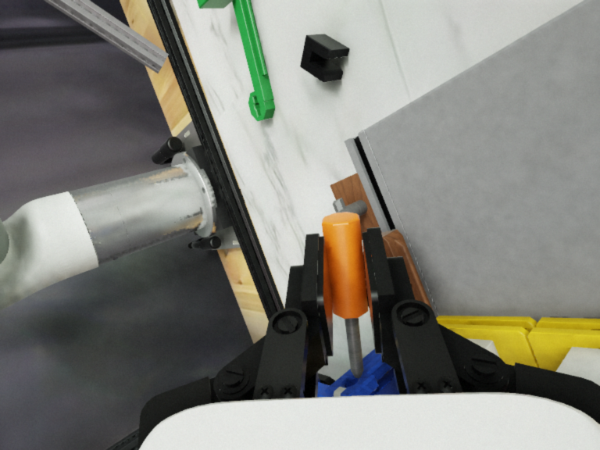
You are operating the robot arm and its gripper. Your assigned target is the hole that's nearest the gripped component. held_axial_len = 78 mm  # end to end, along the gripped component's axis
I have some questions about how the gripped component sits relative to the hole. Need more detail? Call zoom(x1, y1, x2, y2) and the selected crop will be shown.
zoom(300, 300, 400, 400)
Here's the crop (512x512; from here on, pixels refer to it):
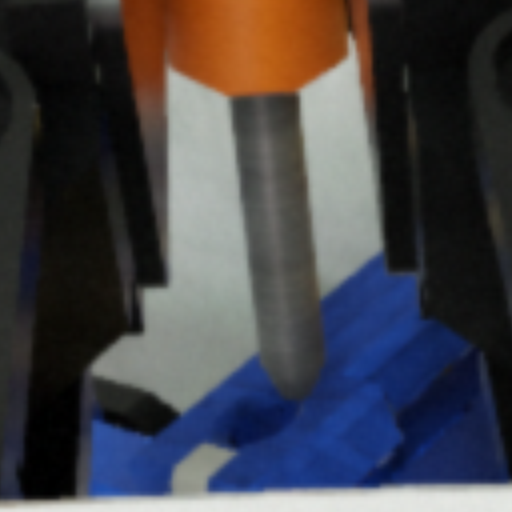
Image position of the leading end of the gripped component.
(296, 392)
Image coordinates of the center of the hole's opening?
(257, 416)
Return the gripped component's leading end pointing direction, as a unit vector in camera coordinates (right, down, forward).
[0.14, 0.94, 0.30]
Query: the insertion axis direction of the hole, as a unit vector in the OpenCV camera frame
[0.38, 0.92, 0.04]
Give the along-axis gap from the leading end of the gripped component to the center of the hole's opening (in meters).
0.0029
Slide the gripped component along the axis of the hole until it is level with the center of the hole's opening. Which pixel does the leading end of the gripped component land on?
(308, 421)
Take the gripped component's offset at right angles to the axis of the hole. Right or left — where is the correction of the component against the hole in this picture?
Left
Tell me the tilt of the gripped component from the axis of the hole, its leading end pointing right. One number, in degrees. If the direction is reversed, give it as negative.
-13
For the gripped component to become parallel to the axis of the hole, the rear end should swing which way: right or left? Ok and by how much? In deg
13° left
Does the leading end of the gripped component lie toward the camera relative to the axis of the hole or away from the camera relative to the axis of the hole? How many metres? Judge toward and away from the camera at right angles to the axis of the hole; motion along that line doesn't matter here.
0.0044 m toward
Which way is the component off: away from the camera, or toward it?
toward
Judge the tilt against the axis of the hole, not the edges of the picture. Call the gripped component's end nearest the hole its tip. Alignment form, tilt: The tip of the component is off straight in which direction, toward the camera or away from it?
The tip is off straight by 16° away from the camera.
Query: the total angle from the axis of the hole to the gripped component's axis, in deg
20
